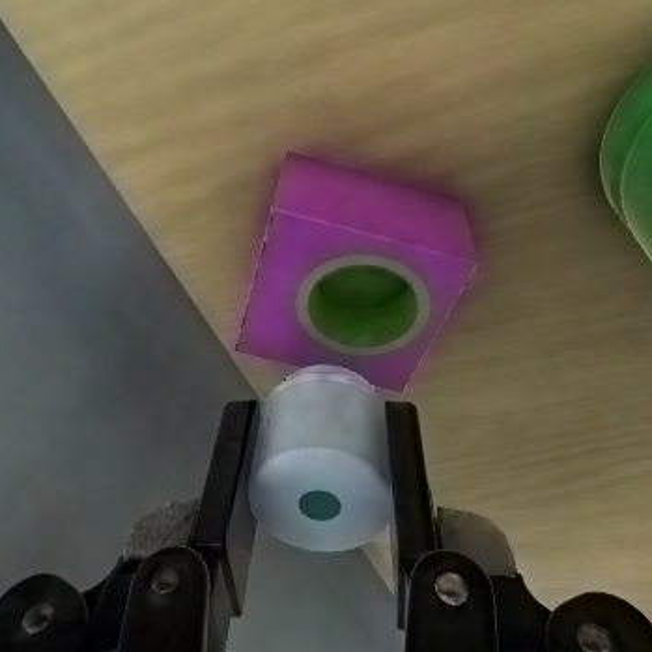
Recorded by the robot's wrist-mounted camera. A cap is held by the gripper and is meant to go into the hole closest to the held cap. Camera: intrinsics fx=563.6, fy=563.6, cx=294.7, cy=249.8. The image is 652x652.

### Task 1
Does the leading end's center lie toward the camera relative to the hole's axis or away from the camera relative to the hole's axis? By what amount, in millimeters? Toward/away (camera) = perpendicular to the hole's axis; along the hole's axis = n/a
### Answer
away, 3.5 mm
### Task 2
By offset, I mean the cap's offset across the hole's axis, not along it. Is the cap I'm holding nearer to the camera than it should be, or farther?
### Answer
It's farther than it should be.
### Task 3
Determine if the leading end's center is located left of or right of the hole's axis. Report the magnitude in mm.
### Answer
left, 8.4 mm
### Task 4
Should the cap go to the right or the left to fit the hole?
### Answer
It should go to the right.
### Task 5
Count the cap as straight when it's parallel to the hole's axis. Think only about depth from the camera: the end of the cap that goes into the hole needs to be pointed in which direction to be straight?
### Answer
Toward the camera
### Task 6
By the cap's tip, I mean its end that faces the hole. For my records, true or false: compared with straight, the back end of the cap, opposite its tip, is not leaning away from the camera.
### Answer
True
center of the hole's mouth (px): (362, 308)
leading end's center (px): (326, 406)
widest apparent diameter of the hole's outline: 111 px
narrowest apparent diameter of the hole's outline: 82 px
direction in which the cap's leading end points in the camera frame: [0.10, -0.45, 0.89]
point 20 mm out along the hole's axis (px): (362, 360)
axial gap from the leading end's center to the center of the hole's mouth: 32.4 mm
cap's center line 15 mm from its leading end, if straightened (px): (323, 460)
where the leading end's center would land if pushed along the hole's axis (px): (332, 316)
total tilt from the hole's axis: 10°
